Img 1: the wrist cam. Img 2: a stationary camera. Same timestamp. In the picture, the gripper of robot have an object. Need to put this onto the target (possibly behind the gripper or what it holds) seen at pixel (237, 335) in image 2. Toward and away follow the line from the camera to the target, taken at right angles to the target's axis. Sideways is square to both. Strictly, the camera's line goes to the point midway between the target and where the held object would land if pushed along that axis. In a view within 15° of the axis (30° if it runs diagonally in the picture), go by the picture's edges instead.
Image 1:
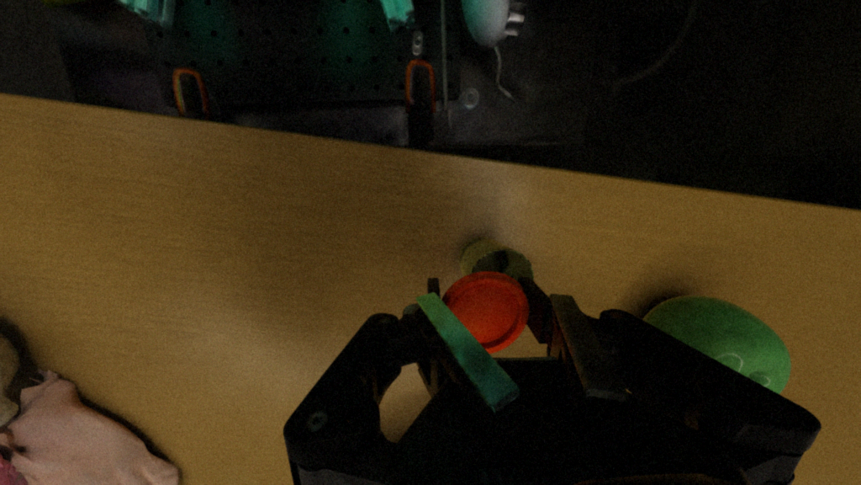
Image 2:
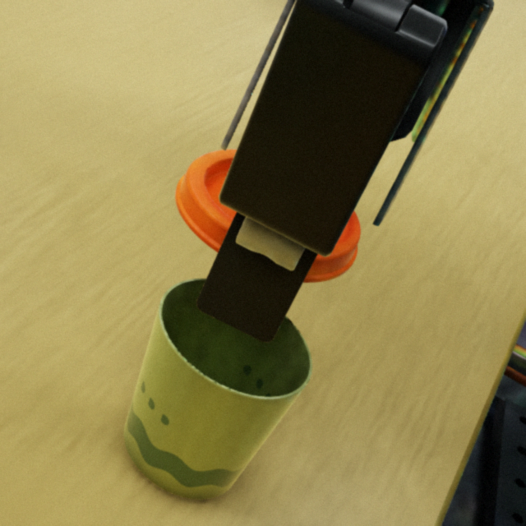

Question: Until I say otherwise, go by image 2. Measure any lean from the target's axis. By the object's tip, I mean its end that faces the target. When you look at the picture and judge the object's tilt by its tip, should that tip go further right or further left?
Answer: The tip should go further left.
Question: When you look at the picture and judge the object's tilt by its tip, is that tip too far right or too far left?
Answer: The tip is too far right.
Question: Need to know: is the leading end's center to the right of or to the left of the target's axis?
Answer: Left
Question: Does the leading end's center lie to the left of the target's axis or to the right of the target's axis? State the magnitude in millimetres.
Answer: 8 mm left
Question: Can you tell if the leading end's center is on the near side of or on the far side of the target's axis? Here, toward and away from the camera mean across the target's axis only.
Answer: Far side
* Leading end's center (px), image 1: (482, 311)
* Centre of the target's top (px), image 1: (500, 281)
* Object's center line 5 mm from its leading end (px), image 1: (484, 316)
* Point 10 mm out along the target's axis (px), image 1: (505, 287)
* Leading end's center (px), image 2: (265, 223)
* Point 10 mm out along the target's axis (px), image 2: (252, 308)
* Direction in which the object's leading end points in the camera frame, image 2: [-0.33, 0.77, 0.54]
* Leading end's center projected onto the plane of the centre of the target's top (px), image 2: (230, 289)
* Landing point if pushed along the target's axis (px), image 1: (474, 293)
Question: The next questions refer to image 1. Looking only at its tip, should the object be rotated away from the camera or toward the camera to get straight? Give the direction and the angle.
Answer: Away from the camera, 4°
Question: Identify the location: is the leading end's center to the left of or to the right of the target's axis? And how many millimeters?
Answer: 19 mm left
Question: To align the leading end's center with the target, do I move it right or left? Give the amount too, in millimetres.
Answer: 19 mm right
